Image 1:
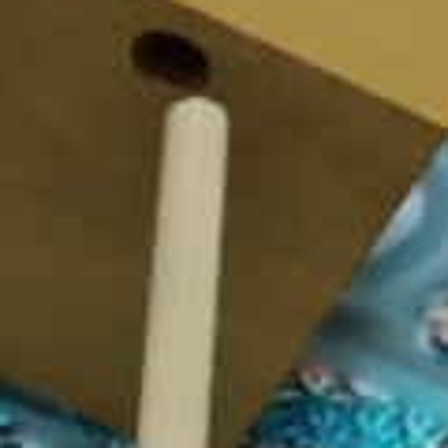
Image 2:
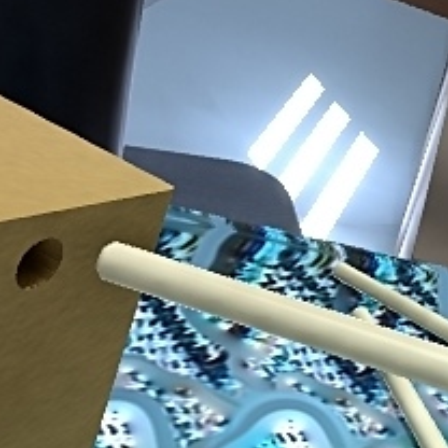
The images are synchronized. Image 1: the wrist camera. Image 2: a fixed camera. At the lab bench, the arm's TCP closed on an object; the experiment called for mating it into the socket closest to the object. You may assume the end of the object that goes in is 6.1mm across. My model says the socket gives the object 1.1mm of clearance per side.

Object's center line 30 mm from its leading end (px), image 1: (177, 375)
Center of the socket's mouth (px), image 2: (40, 263)
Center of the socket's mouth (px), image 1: (170, 62)
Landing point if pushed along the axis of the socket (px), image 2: (68, 239)
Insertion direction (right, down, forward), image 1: [0.35, -0.86, 0.37]
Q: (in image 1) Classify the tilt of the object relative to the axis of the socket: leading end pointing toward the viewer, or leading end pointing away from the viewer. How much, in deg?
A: Away, 4.0°
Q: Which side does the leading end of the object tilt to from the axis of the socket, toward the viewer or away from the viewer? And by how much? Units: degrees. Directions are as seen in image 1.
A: Away, 4.0°
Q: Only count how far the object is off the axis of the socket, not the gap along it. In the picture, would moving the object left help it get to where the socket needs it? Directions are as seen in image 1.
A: Yes
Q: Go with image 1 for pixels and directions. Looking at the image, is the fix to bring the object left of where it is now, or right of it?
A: The fix is to bring it left.
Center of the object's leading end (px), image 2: (103, 258)
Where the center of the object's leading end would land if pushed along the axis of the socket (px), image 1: (219, 61)
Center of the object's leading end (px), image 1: (197, 111)
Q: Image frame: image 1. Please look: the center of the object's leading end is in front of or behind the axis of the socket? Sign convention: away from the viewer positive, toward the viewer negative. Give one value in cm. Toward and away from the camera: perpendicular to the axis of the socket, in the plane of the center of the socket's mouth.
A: -0.32
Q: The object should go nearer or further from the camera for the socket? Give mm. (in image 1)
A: Further, 3.2 mm.
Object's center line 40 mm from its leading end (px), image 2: (362, 342)
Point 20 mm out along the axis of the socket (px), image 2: (153, 327)
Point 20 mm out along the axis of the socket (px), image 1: (101, 219)
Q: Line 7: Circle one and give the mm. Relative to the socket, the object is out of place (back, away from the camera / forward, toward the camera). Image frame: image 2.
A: Back, away from the camera, 2.0 mm
